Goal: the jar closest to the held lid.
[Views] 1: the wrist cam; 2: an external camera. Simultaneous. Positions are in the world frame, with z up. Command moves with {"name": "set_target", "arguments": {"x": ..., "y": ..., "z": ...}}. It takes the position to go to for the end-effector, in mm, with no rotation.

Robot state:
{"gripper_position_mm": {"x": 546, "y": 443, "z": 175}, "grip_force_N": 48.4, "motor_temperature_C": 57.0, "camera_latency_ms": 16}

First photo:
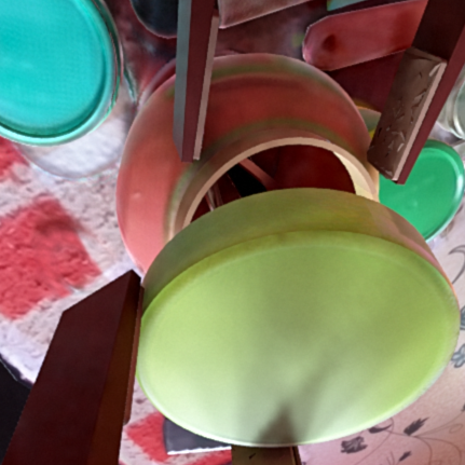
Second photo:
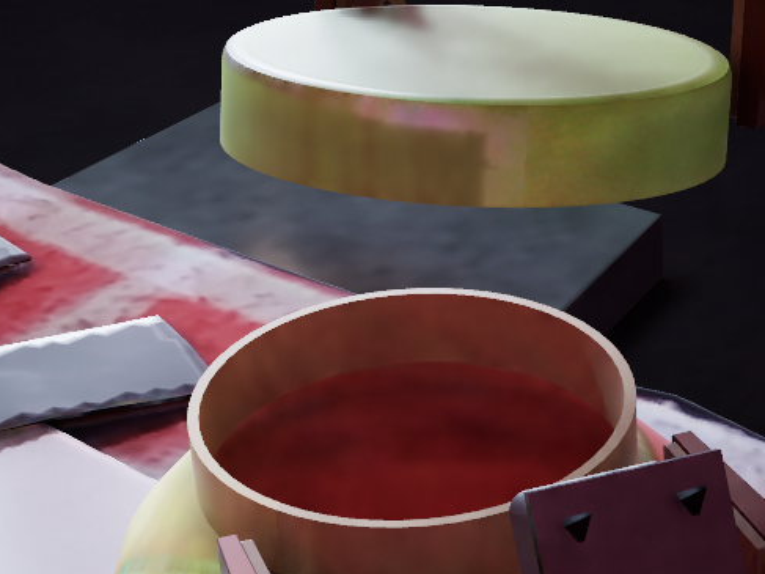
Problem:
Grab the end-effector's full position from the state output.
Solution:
{"x": 546, "y": 443, "z": 175}
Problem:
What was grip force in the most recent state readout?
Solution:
48.4 N
